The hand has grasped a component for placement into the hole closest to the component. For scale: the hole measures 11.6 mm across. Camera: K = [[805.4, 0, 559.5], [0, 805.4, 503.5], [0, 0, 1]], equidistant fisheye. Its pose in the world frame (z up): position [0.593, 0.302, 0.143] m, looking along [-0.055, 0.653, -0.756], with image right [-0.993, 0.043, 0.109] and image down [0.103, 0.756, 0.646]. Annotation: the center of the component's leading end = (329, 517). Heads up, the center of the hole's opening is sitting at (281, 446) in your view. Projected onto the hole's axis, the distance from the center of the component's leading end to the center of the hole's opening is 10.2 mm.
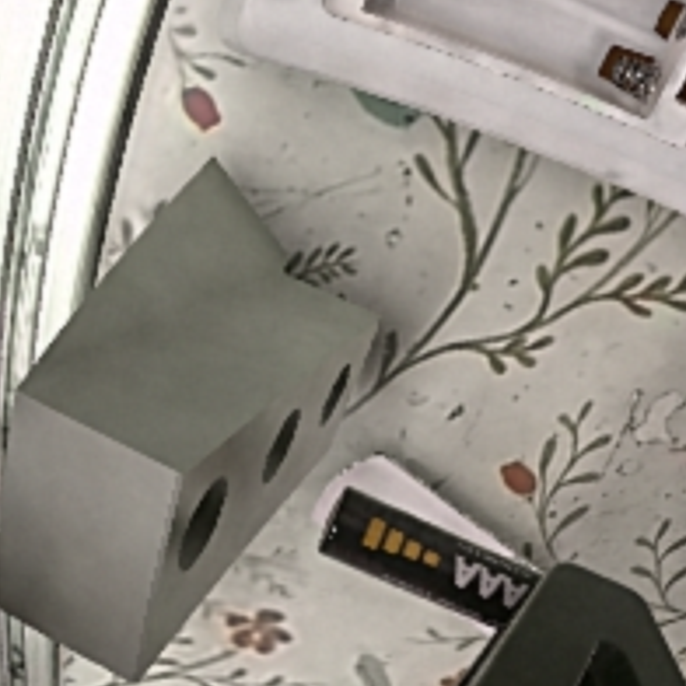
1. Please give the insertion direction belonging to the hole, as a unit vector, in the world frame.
[0.86, -0.44, -0.26]
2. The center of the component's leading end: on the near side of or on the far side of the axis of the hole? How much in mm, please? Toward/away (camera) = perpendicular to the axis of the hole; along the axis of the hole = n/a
Unclear from this view: somewhere between 4.0 mm to the near side and 7.0 mm to the far side. I'd look again from closer, or from another side.
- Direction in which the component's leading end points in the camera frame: [-0.85, -0.41, -0.32]
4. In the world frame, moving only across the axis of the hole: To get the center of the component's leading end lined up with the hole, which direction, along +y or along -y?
-y
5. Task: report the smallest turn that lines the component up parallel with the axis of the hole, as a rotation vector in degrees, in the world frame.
[5, 7, 7]
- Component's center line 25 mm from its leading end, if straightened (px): (494, 591)
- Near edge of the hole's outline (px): (273, 441)
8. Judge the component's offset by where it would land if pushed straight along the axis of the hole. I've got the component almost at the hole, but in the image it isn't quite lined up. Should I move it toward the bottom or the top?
top
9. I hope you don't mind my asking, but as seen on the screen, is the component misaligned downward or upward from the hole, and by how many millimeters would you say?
Downward, 6.0 mm
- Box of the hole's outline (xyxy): [262, 408, 300, 484]
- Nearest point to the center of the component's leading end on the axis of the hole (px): (347, 477)
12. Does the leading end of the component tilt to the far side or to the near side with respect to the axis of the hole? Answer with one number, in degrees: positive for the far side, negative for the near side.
-10.7
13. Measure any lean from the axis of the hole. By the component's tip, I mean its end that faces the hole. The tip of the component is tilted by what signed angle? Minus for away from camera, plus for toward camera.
+10.7°
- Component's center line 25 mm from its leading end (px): (489, 588)
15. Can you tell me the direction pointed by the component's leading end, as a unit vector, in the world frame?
[0.82, -0.56, -0.12]
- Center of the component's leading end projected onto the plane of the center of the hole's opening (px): (263, 486)
